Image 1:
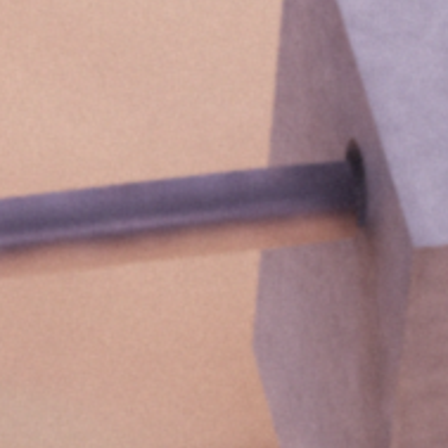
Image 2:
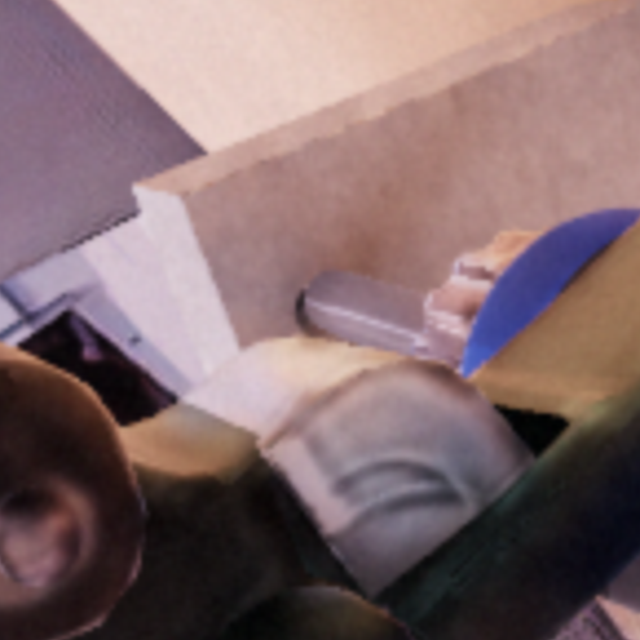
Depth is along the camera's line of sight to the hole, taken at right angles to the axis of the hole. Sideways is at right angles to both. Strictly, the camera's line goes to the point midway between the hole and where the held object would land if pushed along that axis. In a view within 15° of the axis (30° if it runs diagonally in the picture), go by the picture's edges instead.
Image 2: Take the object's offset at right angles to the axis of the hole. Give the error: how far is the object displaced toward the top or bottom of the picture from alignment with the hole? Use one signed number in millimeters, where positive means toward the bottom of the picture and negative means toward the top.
-1.6 mm
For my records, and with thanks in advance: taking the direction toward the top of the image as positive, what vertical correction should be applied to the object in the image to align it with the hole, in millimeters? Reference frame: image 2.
-1.6 mm
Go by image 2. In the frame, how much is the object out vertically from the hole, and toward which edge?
1.6 mm, toward the top edge
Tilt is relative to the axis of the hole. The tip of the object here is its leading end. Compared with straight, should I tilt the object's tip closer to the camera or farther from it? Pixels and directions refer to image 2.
Farther from the camera.
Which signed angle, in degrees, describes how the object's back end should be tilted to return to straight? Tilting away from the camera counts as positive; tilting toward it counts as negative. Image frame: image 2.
-5°
